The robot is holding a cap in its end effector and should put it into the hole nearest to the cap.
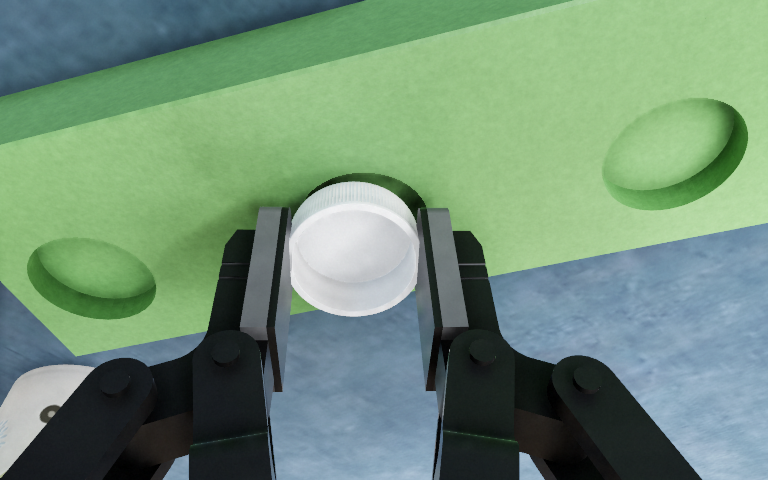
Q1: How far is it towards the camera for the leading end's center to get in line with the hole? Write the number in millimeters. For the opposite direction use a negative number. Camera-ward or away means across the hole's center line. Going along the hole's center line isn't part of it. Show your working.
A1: Leading end at (353, 233), hole at (363, 223)
Gap along the axis ≈ 3.0 mm
Pushed straight in, it lands at (353, 224)
Its miss has a component of 0.8 px farther from the camera
Scale that way ≈ 2.87 px/mm
Offset = 0.8 / 2.87 = 0.3 mm
Answer: 0.3
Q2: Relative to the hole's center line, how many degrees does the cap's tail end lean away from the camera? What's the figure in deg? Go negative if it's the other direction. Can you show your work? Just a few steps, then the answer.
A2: Leading end at (353, 233)
10 mm back along its center line: (354, 255)
If it were straight, that would be at (353, 262)
The difference has a component of 5.6 px closer to the camera
At about 2.89 px/mm, that's 5.6 / 2.89 = 1.9 mm
Its tail end leans asin(1.9 / 10) = 11° that way, so its leading end points farther from the camera
Answer: -11
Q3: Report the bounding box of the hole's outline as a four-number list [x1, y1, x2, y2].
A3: [297, 172, 428, 268]
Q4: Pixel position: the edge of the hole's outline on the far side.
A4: (363, 268)
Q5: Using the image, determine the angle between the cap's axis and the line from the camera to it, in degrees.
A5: 33
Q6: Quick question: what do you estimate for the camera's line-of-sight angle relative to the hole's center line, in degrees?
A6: 43
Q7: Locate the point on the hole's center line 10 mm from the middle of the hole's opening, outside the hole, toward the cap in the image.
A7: (363, 252)
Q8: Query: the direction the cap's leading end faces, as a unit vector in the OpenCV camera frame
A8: [-0.04, -0.55, 0.83]
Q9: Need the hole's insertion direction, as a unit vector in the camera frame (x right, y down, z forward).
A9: [-0.03, -0.70, 0.71]
